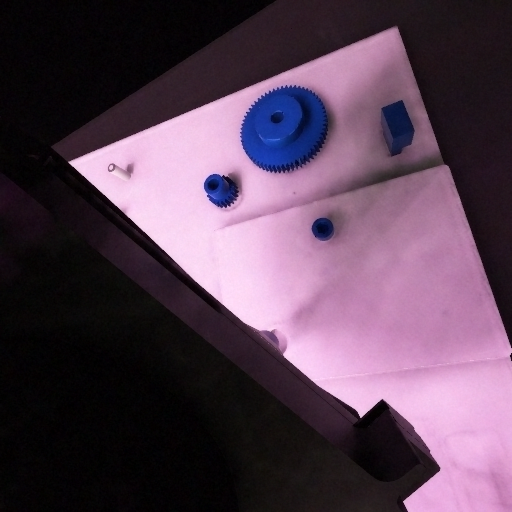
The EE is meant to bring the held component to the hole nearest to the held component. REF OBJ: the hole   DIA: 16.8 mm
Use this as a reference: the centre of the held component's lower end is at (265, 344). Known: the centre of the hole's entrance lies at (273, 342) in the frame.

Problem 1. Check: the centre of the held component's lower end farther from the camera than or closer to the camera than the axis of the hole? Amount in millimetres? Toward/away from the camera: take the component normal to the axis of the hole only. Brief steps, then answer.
Leading end at (265, 344), hole at (273, 342)
Gap along the axis ≈ 27.4 mm
Pushed straight in, it lands at (278, 340)
Its miss has a component of 5.1 px closer to the camera
Scale that way ≈ 1.57 px/mm
Offset = 5.1 / 1.57 = 3.2 mm
Answer: Closer, 3.2 mm
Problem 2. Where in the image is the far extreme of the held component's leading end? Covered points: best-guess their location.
(251, 348)
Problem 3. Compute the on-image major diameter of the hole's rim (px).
29 px
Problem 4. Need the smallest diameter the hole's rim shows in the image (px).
26 px
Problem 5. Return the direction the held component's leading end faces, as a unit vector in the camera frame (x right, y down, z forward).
[0.20, 0.00, 0.98]
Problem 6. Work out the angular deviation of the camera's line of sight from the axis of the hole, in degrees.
17 degrees
